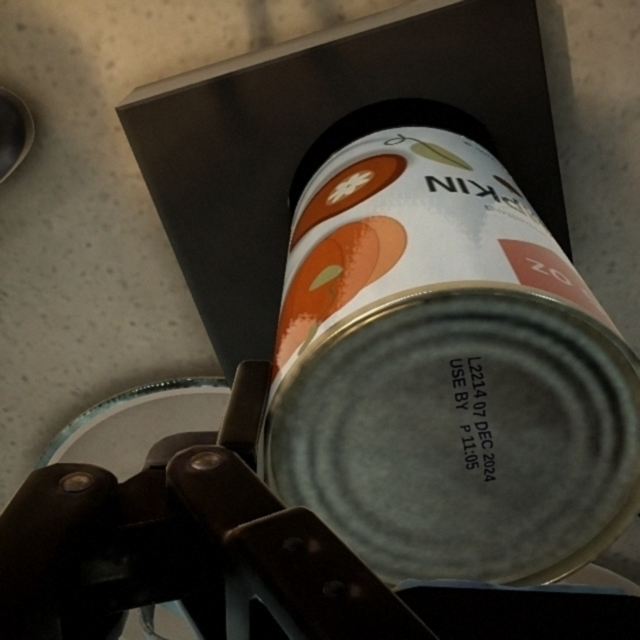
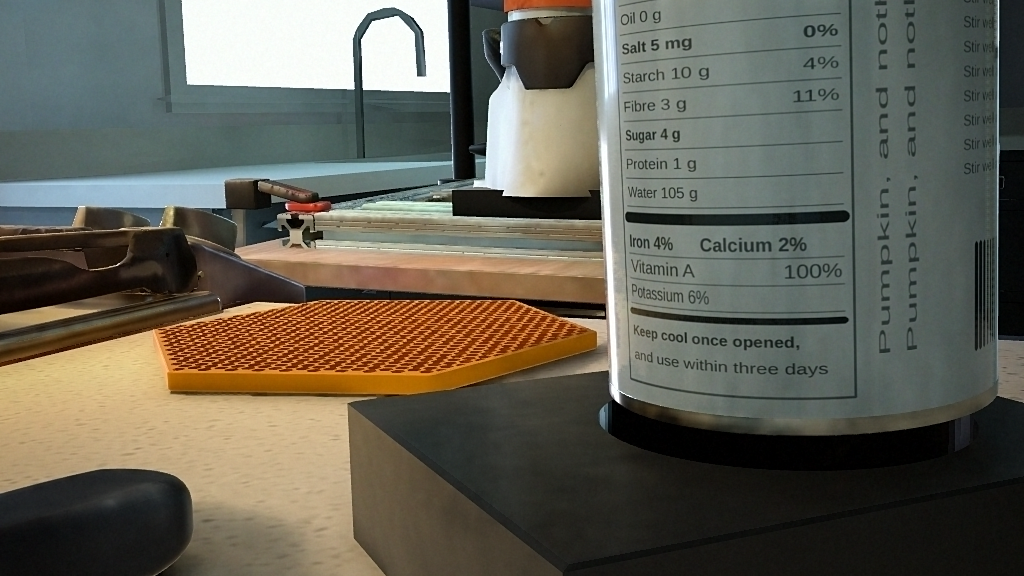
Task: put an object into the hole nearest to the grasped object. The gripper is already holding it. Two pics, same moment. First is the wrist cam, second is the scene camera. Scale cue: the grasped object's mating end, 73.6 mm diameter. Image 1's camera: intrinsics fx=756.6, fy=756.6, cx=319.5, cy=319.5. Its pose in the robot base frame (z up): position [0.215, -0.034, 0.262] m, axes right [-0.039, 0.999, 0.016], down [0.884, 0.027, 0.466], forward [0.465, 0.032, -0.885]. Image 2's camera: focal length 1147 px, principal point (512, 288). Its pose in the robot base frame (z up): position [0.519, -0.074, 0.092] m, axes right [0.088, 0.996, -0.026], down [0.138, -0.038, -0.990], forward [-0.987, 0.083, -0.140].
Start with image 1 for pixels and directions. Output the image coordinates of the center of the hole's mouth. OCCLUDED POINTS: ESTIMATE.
(402, 216)
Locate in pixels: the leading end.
(407, 241)
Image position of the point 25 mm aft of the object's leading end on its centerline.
(414, 273)
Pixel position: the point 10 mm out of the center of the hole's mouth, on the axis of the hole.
(406, 227)
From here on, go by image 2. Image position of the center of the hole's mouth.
(781, 416)
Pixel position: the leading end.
(796, 385)
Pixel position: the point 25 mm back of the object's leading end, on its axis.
(793, 259)
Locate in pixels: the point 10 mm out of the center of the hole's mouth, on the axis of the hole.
(781, 367)
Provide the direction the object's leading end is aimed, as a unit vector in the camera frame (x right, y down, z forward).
[0.06, 0.99, 0.14]
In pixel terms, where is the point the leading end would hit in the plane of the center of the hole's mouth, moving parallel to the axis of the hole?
(795, 422)
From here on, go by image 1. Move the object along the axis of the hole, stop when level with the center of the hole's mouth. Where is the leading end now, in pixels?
(404, 232)
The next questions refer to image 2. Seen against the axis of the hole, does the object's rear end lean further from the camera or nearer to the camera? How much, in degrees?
nearer, 1°
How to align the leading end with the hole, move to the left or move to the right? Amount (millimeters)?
left, 2.8 mm
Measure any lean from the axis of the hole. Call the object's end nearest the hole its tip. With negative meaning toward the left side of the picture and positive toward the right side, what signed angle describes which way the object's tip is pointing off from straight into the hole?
+2°
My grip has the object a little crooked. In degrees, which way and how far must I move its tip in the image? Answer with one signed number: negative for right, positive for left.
2°
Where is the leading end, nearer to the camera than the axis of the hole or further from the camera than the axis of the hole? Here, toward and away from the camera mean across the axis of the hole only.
nearer
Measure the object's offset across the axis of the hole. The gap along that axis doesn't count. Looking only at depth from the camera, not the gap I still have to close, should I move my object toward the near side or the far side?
Toward the far side.
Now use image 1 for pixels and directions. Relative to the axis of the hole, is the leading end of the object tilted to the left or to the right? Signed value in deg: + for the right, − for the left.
2
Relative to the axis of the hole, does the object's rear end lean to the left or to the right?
left
